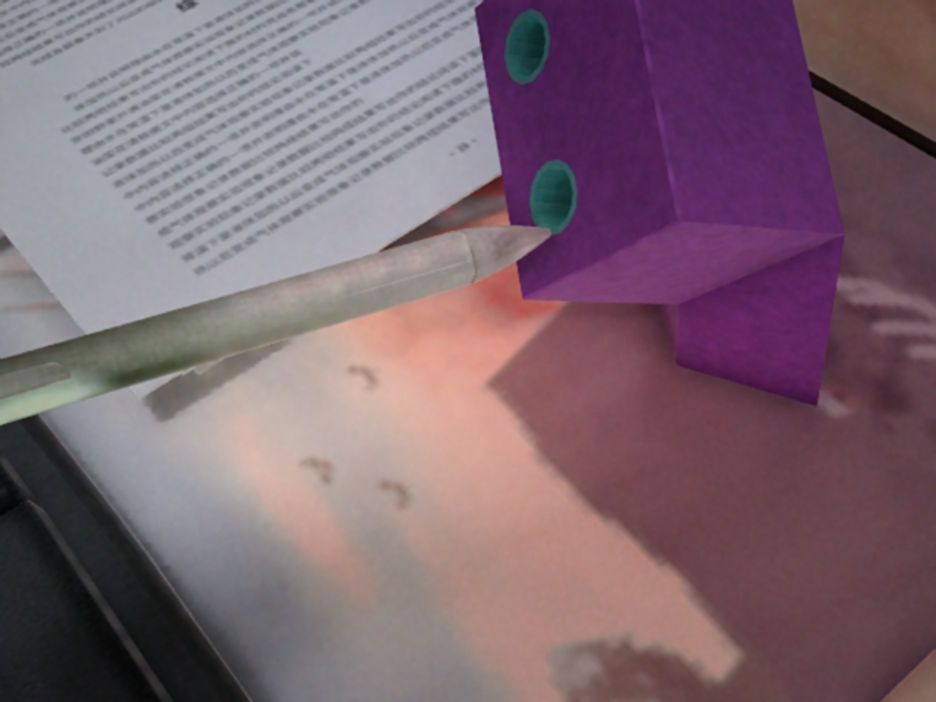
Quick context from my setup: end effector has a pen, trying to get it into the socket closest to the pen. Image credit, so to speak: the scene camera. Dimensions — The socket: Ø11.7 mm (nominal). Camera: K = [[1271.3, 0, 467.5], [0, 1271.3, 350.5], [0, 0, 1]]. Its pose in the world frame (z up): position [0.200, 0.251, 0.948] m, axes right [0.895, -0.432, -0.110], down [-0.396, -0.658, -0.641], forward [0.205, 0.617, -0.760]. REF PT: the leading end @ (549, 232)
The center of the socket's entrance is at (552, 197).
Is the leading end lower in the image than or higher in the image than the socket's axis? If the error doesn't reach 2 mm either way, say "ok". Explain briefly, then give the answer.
Leading end at (549, 232), socket at (552, 197)
Gap along the axis ≈ 5.4 mm
Pushed straight in, it lands at (572, 233)
Its miss has a component of 34.6 px down in the image
Scale that way ≈ 5.35 px/mm
Offset = 34.6 / 5.35 = 6.5 mm
So: lower
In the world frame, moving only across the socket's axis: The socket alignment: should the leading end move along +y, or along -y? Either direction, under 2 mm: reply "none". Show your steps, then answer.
Move down in the image ≈ -6.5 mm, along [-0.44, -0.55, -0.71]
Move farther from the camera ≈ 6.6 mm, along [-0.29, 0.84, -0.47]
y: -6.5 × -0.55 + 6.6 × 0.84 = 9.1 mm
So: +y
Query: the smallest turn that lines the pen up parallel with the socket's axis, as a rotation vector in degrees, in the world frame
[0, 22, 0]
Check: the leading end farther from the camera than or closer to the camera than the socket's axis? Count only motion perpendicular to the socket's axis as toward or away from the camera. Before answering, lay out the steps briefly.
Leading end at (549, 232), socket at (552, 197)
Gap along the axis ≈ 5.4 mm
Pushed straight in, it lands at (572, 233)
Its miss has a component of 22.1 px closer to the camera
Scale that way ≈ 3.34 px/mm
Offset = 22.1 / 3.34 = 6.6 mm
So: closer
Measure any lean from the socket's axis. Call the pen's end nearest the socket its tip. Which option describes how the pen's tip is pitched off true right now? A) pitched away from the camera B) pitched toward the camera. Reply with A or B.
B
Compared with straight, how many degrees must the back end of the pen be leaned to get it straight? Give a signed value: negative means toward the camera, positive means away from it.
-13°
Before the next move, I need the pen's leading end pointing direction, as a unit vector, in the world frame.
[0.99, 0.00, -0.16]
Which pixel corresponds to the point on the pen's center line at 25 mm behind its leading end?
(425, 268)
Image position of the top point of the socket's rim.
(555, 166)
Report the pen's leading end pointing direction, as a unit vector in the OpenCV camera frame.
[0.90, -0.29, 0.33]
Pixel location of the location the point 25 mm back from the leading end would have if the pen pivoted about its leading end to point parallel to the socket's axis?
(436, 224)
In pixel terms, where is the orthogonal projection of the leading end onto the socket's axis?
(530, 195)
